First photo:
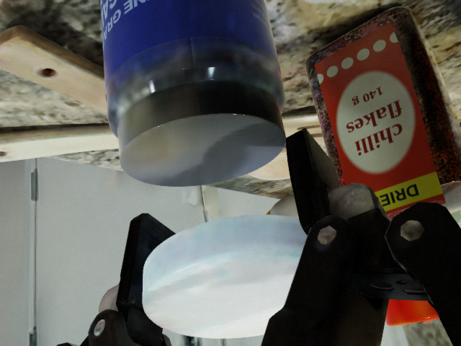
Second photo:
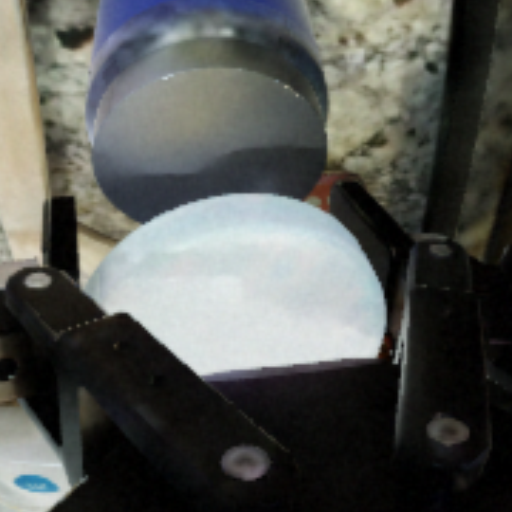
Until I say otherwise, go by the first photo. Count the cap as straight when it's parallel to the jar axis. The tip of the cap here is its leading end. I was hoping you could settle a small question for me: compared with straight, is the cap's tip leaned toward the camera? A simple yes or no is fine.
No
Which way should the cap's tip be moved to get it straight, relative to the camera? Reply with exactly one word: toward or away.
toward
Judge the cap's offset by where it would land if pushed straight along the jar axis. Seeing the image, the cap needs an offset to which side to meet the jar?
The left
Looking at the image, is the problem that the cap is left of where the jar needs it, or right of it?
It's right of it.
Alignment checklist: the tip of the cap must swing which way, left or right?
left
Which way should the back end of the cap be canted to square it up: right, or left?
It should be canted right.
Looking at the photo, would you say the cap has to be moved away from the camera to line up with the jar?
No
